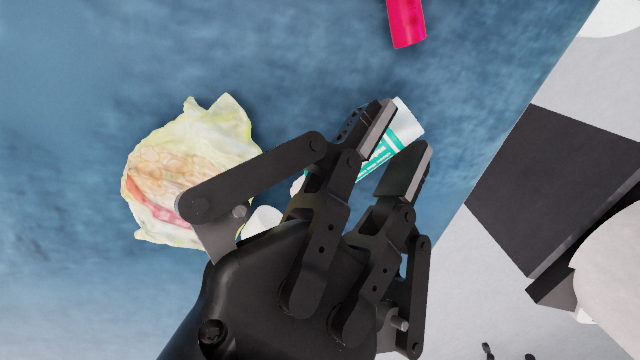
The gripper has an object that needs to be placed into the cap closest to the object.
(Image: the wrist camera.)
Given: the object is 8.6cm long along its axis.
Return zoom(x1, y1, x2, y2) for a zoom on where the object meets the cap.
zoom(240, 150, 350, 260)
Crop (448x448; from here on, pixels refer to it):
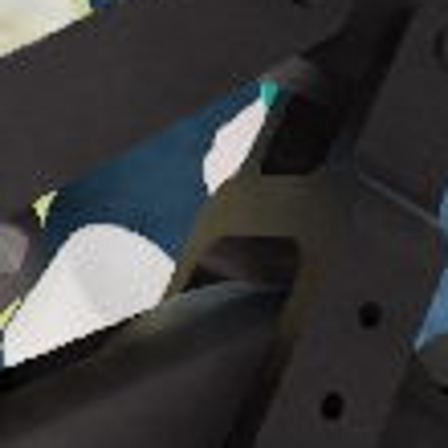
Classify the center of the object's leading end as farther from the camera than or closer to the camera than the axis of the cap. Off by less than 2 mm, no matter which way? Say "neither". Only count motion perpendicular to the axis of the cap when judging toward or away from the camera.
closer
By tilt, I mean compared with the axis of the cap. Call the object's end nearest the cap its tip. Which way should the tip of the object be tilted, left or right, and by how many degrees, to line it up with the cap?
Right, 12 degrees
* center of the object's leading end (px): [243, 199]
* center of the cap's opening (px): [132, 279]
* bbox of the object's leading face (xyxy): [202, 151, 283, 248]
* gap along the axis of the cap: 28 mm
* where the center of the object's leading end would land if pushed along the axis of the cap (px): [153, 310]
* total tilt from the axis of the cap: 13 degrees
